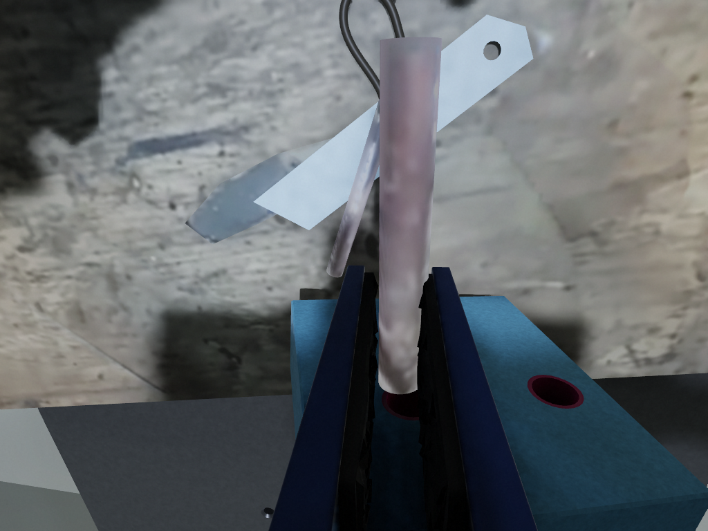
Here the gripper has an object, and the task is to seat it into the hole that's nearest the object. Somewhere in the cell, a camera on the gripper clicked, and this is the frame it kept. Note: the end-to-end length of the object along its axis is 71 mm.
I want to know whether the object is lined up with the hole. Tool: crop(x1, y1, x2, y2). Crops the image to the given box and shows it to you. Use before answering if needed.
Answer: crop(270, 261, 540, 531)
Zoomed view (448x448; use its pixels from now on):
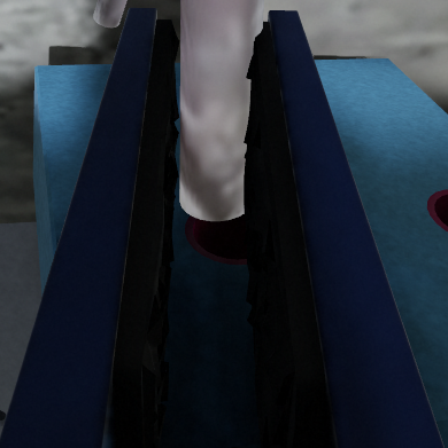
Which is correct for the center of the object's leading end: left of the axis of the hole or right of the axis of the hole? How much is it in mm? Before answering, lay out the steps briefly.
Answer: Leading end at (216, 199), hole at (232, 233)
Gap along the axis ≈ 5.4 mm
Pushed straight in, it lands at (211, 230)
Its miss has a component of 21.0 px left
Scale that way ≈ 7.07 px/mm
Offset = 21.0 / 7.07 = 3.0 mm
Final answer: 3.0 mm left
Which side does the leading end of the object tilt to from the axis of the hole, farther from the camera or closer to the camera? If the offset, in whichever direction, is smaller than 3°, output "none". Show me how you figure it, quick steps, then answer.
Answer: If it were straight, the object would be seen about 53° from end-on
It's seen about 51° from end-on
Its back end leans 53 - 51 = 2° closer to the camera, so its leading end points farther from the camera
Final answer: none
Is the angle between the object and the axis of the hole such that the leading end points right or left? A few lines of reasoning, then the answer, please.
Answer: Leading end at (216, 199)
20 mm back along its center line: (220, 75)
If it were straight, that would be at (233, 74)
The difference has a component of 13.4 px left
At about 7.78 px/mm, that's 13.4 / 7.78 = 1.7 mm
Its back end leans asin(1.7 / 20) = 5° that way, so its leading end points right
Final answer: Right
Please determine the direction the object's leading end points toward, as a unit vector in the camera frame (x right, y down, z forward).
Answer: [0.02, 0.91, 0.40]
